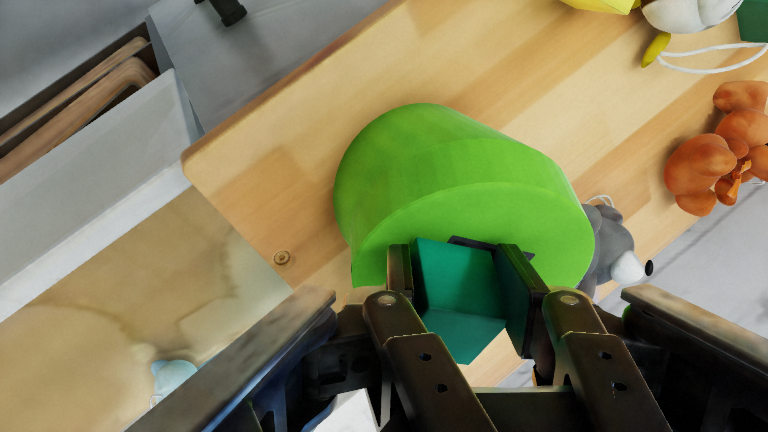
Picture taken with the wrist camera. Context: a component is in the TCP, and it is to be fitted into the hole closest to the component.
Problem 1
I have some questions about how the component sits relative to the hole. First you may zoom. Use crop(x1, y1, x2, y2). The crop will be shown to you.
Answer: crop(280, 142, 570, 432)
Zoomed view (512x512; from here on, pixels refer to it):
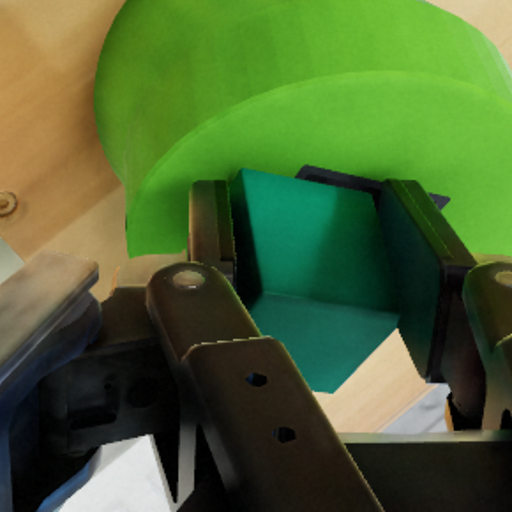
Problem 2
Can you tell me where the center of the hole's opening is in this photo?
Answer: (338, 232)
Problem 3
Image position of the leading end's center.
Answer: (276, 224)
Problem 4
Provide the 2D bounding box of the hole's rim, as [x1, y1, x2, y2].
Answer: [245, 173, 437, 283]
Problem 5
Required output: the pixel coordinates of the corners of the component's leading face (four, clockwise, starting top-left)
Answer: (240, 165), (371, 192), (307, 275), (185, 255)
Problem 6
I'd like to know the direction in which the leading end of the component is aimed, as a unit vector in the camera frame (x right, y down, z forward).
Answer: [-0.08, -0.70, 0.70]
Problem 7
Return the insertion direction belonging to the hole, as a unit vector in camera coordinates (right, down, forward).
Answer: [-0.06, -0.71, 0.70]
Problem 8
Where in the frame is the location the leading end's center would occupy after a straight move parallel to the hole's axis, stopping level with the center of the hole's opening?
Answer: (275, 218)
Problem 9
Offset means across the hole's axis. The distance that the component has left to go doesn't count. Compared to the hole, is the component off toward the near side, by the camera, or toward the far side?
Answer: Toward the near side, 9 mm.
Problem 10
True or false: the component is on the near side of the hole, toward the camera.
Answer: True
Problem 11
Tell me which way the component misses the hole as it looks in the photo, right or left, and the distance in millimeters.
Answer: Left, 12 millimeters
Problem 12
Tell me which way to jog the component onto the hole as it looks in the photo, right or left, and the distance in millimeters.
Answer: Right, 12 millimeters
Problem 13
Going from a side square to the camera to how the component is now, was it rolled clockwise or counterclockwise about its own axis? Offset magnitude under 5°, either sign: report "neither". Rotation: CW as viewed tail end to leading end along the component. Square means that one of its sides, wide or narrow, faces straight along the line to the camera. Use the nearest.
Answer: Clockwise
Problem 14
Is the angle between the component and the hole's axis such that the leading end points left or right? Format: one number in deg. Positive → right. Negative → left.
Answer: -1
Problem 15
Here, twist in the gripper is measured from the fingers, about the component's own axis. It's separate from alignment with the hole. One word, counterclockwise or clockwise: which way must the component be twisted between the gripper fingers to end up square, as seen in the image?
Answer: counterclockwise
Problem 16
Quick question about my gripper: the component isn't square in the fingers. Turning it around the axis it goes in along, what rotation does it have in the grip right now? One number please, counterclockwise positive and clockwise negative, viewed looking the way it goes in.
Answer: -18°
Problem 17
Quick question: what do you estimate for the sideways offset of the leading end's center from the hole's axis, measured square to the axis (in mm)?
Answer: 15 mm
